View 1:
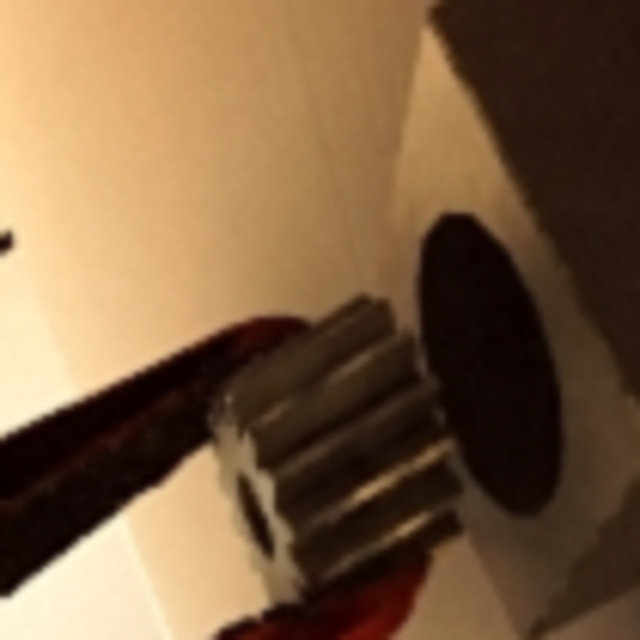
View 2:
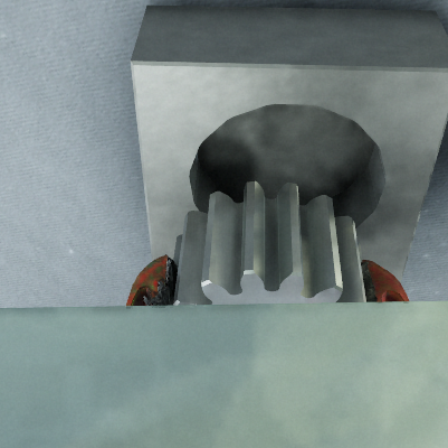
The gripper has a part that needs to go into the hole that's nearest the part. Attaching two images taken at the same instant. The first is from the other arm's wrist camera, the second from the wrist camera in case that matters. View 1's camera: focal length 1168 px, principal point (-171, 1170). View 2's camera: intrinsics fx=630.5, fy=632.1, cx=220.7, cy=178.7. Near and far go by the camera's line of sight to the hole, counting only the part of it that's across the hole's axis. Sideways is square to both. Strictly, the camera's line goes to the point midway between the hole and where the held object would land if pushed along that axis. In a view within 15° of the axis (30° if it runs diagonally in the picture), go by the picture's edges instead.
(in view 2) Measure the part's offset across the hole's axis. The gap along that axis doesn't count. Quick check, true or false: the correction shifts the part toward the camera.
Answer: True
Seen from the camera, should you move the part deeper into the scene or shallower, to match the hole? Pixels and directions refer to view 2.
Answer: Shallower
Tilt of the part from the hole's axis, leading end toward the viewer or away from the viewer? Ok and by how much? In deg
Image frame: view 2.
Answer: away, 0.1 degrees
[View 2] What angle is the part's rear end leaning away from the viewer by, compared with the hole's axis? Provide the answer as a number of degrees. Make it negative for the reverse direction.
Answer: -0.1
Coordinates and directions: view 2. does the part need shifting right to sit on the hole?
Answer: yes
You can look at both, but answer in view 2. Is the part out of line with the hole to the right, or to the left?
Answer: left
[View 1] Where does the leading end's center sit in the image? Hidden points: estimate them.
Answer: (407, 428)
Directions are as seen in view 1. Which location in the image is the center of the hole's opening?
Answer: (486, 374)
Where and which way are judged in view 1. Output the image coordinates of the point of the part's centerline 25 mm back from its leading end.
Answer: (259, 515)
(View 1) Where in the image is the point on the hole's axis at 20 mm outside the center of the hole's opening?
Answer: (355, 452)
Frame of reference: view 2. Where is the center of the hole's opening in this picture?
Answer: (286, 184)
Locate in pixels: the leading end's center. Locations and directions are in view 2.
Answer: (267, 247)
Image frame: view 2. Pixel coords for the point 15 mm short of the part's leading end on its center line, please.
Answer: (267, 298)
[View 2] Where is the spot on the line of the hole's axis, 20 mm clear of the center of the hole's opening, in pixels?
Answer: (289, 249)
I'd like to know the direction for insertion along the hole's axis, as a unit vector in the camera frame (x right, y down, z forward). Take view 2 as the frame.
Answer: [0.05, -0.66, 0.75]
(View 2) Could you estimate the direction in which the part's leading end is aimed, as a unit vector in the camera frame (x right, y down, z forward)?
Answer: [0.05, -0.66, 0.75]
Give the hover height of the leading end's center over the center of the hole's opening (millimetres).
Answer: 8 mm
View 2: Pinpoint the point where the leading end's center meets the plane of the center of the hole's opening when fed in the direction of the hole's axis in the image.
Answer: (266, 221)
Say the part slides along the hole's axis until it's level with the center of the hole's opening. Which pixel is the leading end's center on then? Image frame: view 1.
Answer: (458, 397)
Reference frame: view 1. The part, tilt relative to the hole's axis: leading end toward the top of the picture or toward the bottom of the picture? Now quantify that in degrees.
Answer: down, 0.4 degrees
